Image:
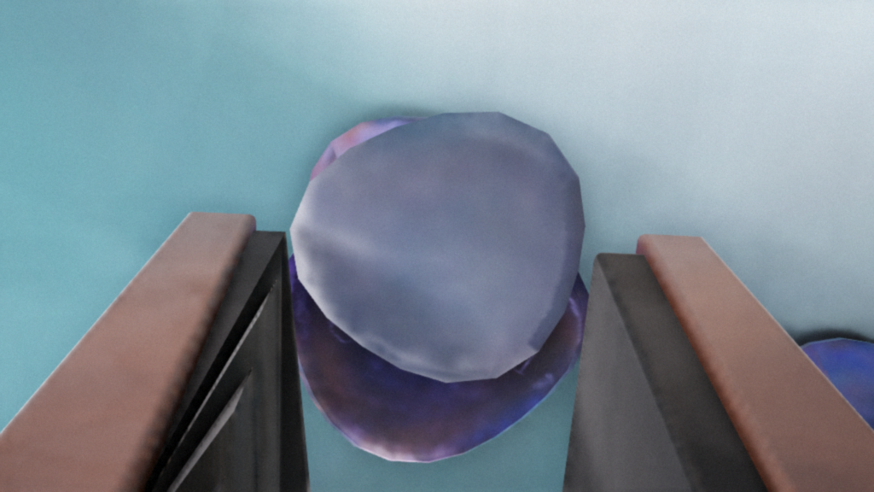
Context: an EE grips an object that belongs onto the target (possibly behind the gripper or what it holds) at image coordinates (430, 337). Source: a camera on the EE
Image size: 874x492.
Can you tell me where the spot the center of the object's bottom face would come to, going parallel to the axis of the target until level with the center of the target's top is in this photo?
(444, 235)

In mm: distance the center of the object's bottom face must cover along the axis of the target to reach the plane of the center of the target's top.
2 mm

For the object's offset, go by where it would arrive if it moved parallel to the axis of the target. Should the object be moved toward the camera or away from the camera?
away from the camera

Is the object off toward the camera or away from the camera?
toward the camera

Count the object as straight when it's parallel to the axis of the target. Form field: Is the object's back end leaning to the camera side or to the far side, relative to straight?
The back end leans 2° to the camera side.

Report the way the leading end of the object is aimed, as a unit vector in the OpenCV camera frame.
[-0.02, -0.38, 0.93]

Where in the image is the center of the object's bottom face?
(444, 246)

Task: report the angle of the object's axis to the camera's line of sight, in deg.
22

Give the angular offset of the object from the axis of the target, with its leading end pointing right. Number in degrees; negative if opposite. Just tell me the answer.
0

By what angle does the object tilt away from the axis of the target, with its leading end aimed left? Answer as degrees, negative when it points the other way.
0
